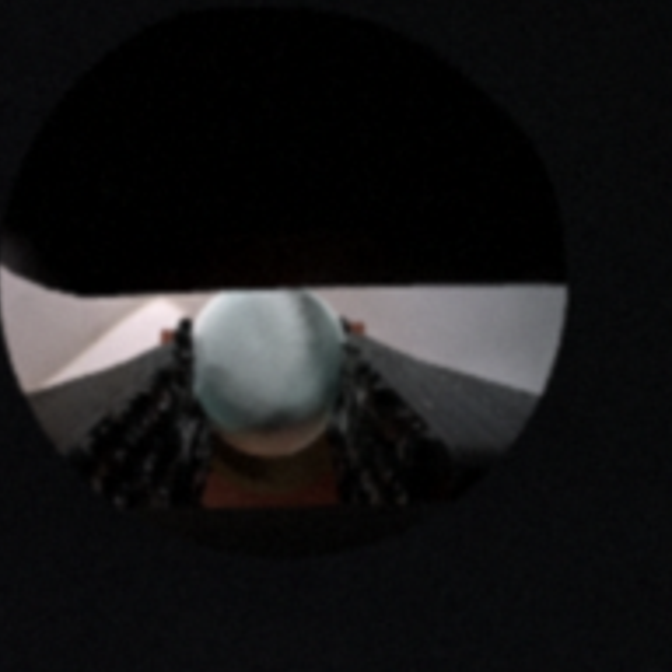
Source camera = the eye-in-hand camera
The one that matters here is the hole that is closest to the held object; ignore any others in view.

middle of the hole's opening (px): (271, 415)
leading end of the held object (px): (269, 389)
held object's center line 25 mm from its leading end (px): (266, 353)
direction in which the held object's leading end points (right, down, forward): [0.02, 0.17, 0.99]
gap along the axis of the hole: 6.6 mm
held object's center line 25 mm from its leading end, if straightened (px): (267, 315)
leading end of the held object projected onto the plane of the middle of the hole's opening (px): (270, 405)

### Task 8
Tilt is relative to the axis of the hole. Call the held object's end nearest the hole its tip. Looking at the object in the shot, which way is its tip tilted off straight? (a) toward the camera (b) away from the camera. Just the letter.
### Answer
b

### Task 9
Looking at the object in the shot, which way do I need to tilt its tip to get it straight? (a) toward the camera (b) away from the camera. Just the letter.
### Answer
a
